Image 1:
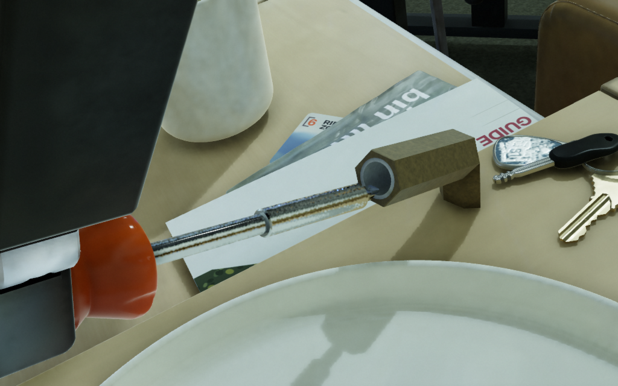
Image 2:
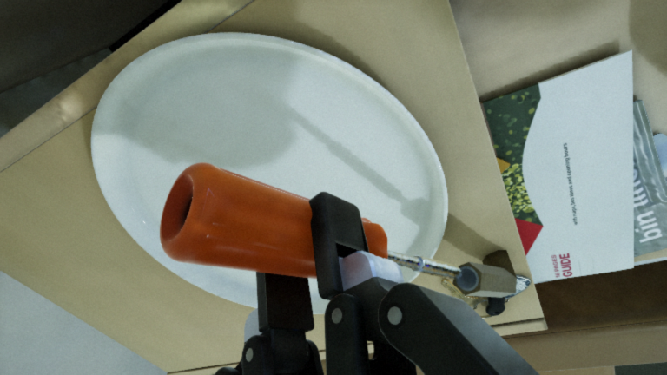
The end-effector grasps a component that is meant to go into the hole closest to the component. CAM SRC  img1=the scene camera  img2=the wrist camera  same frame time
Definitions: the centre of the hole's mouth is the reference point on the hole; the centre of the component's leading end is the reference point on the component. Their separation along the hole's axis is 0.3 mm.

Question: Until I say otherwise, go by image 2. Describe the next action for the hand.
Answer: Swing the component's rear end 2 degrees down in the image and 3 degrees farther from the camera, pivoting on its leading end. Shift the component 3 mm down in the image and 4 mm closer to the camera. Then slide it straight in.
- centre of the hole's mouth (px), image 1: (377, 178)
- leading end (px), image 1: (378, 190)
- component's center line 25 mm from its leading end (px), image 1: (332, 203)
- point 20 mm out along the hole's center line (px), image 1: (343, 189)
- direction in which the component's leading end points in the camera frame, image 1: [0.72, -0.19, 0.67]
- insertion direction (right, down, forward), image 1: [0.67, -0.20, 0.72]
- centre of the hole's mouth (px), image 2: (466, 278)
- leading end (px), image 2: (461, 274)
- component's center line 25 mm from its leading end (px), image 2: (444, 269)
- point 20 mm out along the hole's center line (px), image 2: (451, 276)
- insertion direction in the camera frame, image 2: [0.73, 0.23, 0.64]
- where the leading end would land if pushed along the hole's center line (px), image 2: (461, 274)
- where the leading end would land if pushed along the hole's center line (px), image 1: (379, 190)
